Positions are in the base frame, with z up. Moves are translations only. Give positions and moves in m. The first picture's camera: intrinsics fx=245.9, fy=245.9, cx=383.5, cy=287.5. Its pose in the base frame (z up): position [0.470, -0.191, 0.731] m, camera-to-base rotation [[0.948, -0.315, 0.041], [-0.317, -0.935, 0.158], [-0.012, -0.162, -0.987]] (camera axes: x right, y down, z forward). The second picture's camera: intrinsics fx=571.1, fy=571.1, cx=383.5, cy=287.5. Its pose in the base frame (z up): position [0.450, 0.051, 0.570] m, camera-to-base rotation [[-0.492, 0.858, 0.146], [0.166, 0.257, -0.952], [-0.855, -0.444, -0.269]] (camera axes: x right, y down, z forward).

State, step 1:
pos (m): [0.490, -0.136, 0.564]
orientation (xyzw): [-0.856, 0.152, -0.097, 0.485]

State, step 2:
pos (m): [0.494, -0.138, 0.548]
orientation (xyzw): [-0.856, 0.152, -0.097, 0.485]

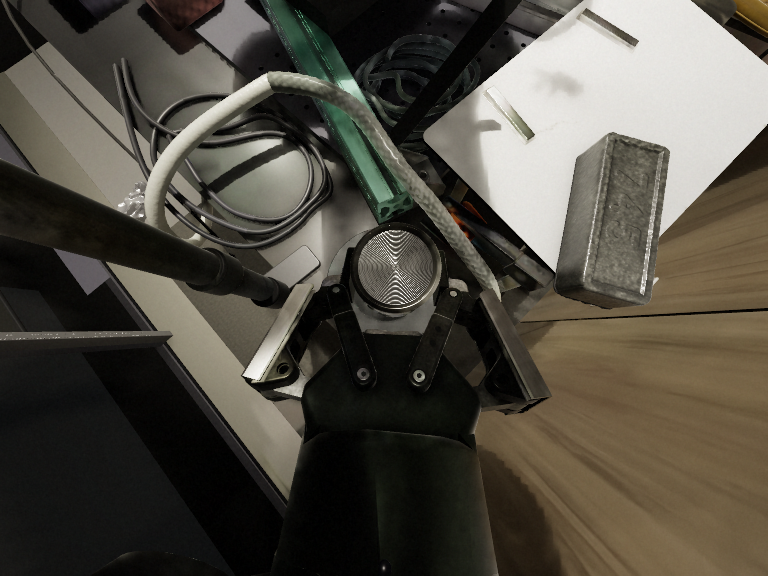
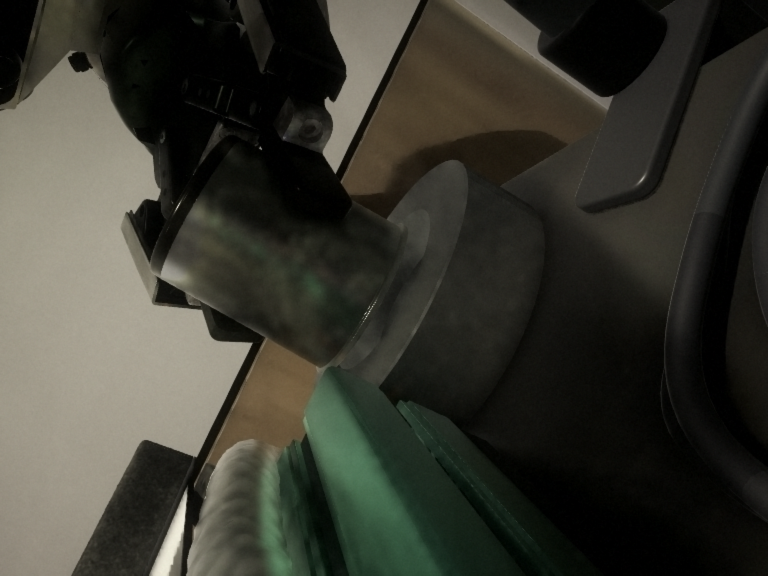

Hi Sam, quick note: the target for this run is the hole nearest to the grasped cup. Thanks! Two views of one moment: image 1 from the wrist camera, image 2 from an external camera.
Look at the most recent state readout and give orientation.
[-0.856, 0.152, -0.097, 0.485]

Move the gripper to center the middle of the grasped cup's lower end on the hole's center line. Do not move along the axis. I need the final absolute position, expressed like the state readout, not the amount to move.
[0.487, -0.138, 0.548]
